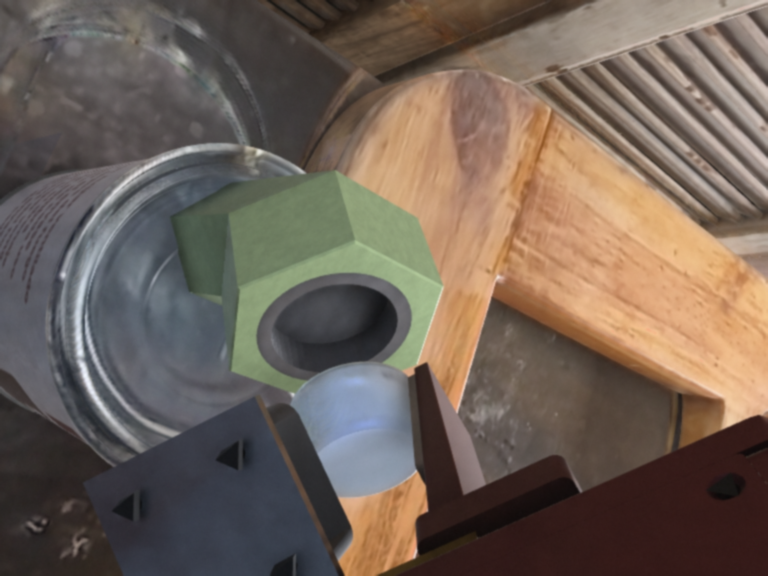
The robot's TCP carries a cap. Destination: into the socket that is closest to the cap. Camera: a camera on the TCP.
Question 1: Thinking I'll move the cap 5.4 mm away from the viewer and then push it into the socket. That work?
Not yet. That move goes the wrong way. Move the cap 5.4 mm toward the viewer. Then push it straight in.
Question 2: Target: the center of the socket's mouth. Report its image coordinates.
(335, 330)
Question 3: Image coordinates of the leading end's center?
(352, 404)
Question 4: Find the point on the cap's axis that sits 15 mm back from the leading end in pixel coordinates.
(364, 455)
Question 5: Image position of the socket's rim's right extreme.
(397, 315)
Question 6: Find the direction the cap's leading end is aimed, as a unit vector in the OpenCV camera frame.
[-0.21, -0.68, 0.70]
